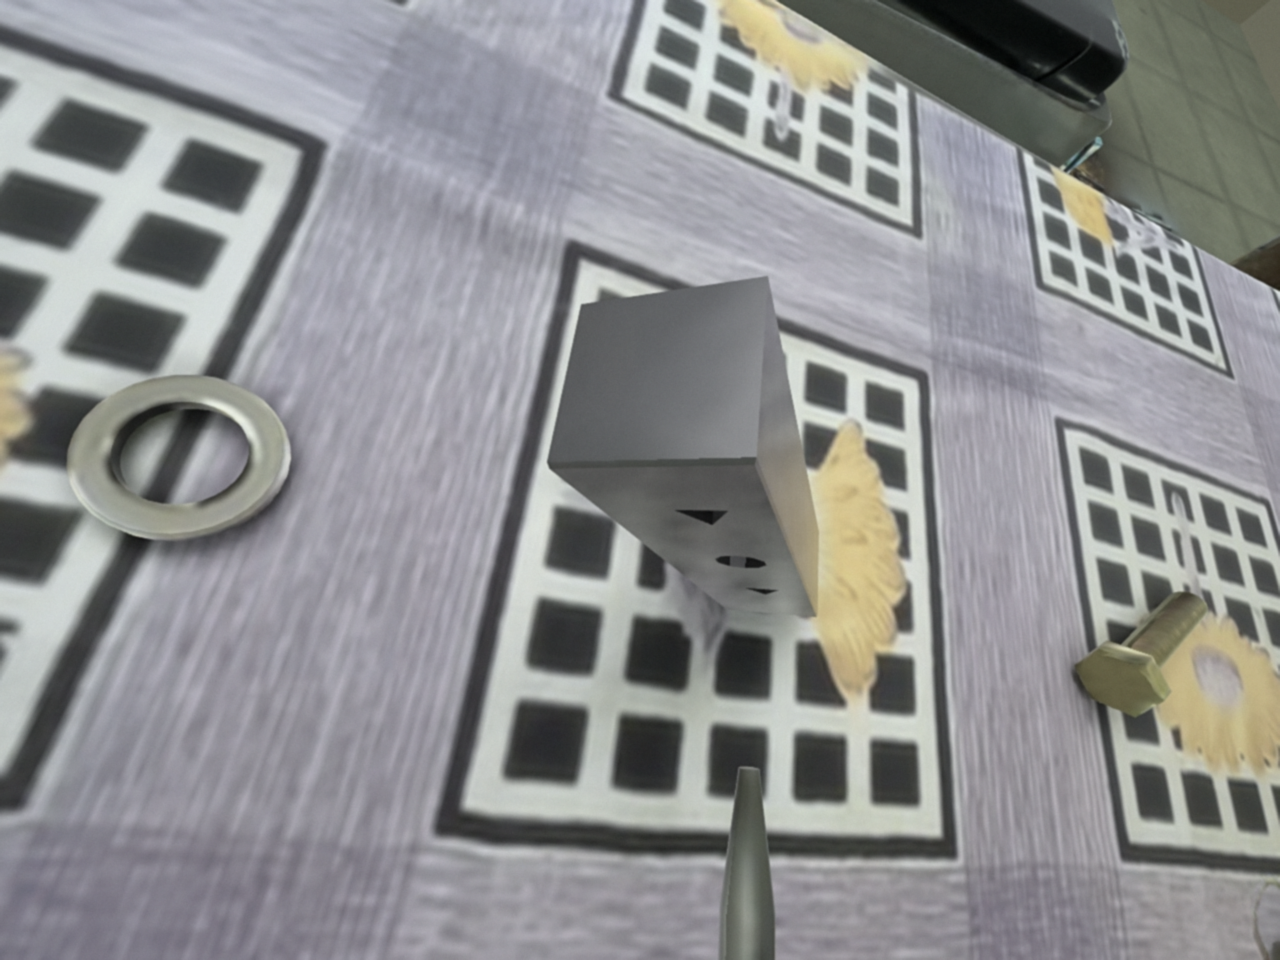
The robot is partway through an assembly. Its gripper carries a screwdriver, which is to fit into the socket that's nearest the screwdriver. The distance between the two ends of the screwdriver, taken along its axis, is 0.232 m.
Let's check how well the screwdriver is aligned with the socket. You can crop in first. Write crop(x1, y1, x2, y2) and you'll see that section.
crop(520, 450, 920, 850)
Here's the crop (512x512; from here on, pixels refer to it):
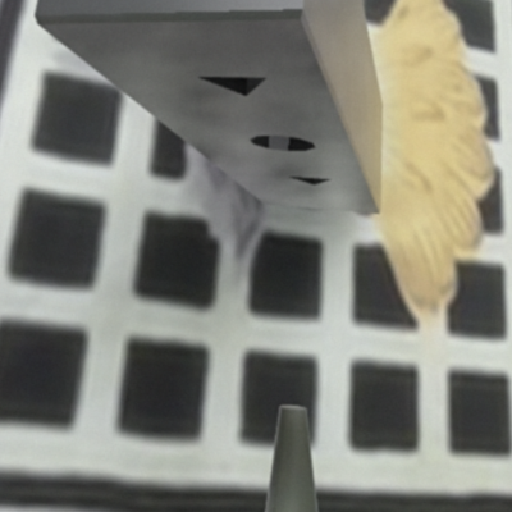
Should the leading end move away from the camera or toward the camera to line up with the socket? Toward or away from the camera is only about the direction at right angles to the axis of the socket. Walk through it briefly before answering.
Leading end at (293, 407), socket at (282, 143)
Gap along the axis ≈ 26.1 mm
Pushed straight in, it lands at (308, 143)
Its miss has a component of 2.6 px toward the camera
Scale that way ≈ 2.05 px/mm
Offset = 2.6 / 2.05 = 1.3 mm
Answer: away
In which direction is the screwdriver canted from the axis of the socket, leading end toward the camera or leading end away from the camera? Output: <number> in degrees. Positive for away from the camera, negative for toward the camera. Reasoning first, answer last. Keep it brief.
If it were straight, the screwdriver would be seen about 96° from end-on
It's seen about 97° from end-on
Its back end leans 97 - 96 = 1° away from the camera, so its leading end points toward the camera
Answer: -1
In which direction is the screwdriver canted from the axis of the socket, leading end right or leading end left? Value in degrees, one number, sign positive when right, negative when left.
-2
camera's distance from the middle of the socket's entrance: 7.9 cm
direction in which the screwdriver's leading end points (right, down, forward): [0.10, -0.93, 0.34]
